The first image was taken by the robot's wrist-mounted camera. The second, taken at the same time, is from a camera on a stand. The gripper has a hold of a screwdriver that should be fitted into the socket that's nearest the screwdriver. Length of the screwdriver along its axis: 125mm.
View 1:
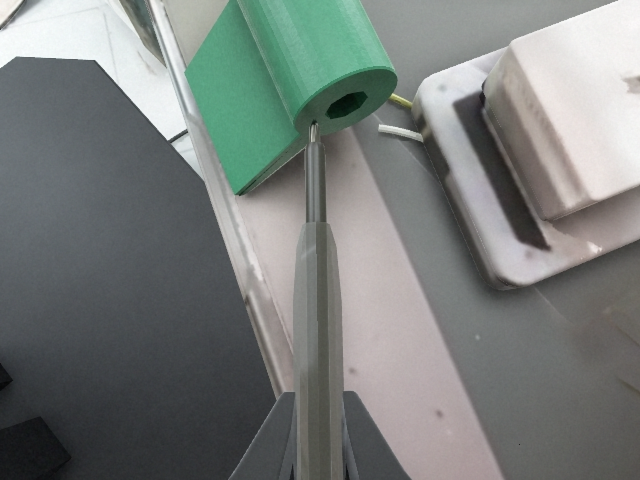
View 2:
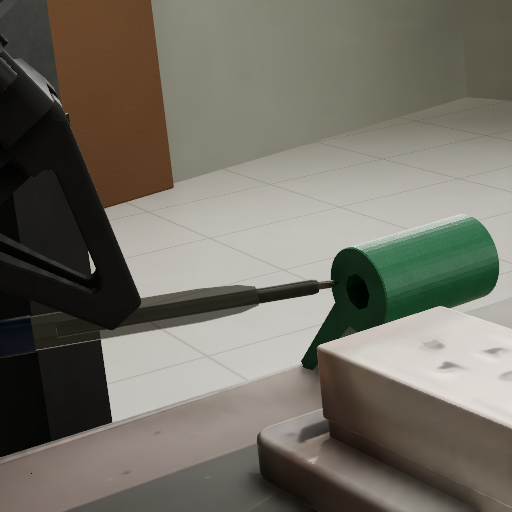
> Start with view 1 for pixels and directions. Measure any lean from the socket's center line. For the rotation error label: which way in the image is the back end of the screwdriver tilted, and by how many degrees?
Left, 22°
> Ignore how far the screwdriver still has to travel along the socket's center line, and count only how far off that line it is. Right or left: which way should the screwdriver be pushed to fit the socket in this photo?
It should be pushed to the right.
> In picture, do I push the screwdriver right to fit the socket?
Yes
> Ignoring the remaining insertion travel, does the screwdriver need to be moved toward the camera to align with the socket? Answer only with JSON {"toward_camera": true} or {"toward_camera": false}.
{"toward_camera": false}
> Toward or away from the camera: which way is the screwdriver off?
Toward the camera
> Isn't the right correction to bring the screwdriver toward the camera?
No
